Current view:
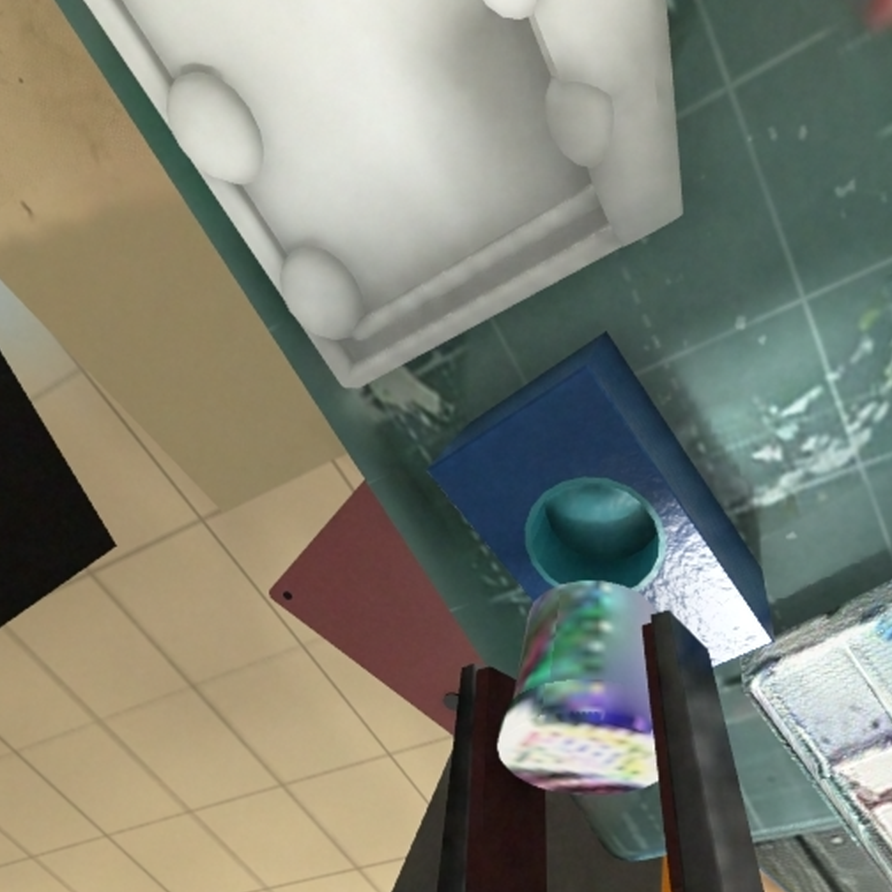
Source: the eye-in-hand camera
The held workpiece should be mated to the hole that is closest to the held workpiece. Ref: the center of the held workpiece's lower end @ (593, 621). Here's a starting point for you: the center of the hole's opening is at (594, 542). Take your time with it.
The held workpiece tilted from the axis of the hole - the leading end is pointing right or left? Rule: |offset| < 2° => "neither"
Left

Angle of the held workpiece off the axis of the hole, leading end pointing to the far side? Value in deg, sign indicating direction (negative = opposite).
-16

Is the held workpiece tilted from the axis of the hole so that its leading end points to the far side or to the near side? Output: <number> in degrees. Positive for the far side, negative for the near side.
-16

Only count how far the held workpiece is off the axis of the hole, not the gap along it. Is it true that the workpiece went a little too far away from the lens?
Yes

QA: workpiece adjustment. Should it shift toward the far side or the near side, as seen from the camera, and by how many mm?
Near side, 6.3 mm

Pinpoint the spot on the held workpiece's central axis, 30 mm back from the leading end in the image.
(587, 755)

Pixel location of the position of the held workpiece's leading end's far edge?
(581, 656)

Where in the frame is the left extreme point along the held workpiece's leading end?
(528, 613)

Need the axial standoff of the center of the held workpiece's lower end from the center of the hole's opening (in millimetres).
22.2 mm

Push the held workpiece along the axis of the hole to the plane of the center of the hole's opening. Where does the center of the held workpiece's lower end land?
(605, 567)

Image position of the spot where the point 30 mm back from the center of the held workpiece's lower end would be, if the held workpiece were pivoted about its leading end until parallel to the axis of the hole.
(569, 724)

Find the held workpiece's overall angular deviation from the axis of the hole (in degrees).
18°
